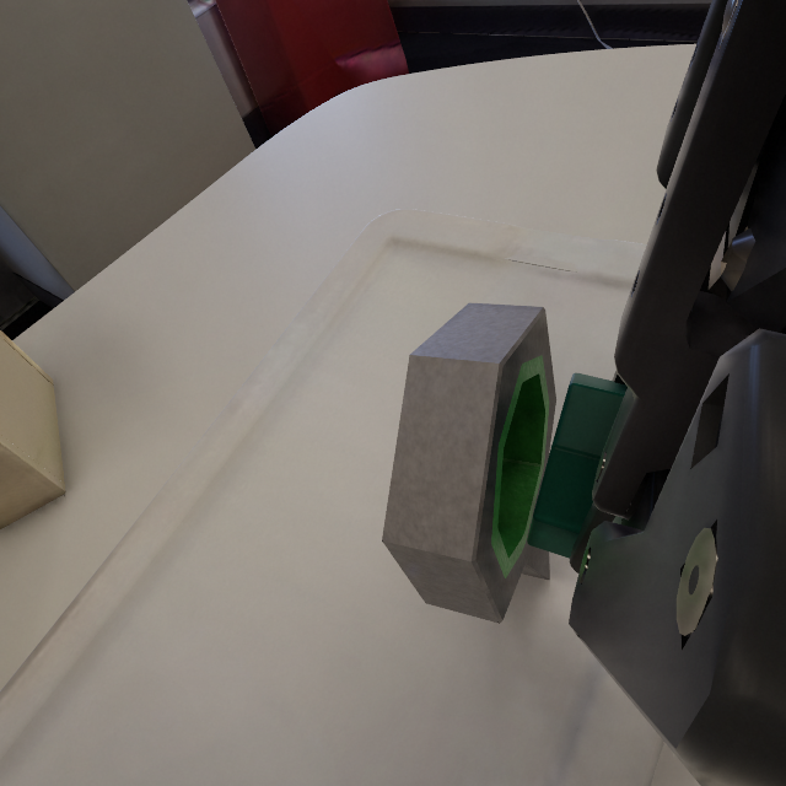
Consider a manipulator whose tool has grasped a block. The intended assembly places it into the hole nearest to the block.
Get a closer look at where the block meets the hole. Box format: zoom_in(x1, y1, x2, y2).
zoom_in(400, 300, 770, 670)
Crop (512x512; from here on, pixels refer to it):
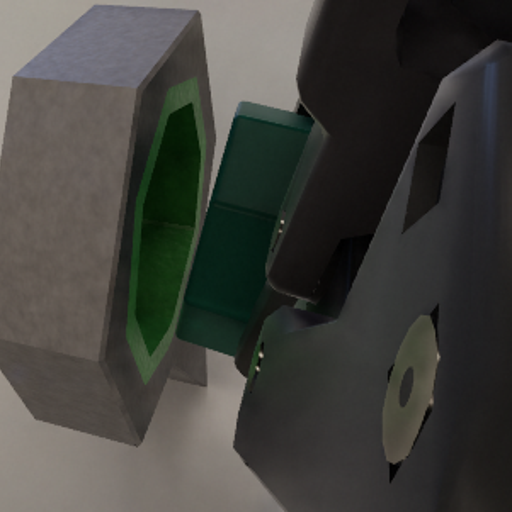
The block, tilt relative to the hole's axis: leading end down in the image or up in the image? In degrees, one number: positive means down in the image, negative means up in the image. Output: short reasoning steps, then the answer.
Leading end at (205, 215)
10 mm back along its center line: (268, 233)
If it were straight, that would be at (269, 225)
The difference has a component of 7.8 px down in the image
At about 6.32 px/mm, that's 7.8 / 6.32 = 1.2 mm
Its rear end leans asin(1.2 / 10) = 7° that way, so its leading end points up in the image
Final answer: -7
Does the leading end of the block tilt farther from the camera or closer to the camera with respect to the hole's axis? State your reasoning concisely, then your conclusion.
If it were straight, the block would be seen about 80° from end-on
It's seen about 89° from end-on
Its rear end leans 89 - 80 = 9° farther from the camera, so its leading end points closer to the camera
Final answer: Closer
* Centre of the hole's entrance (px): (171, 226)
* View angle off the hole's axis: 78°
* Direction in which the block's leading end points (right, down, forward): [-0.93, -0.25, 0.27]
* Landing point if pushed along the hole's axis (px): (176, 211)
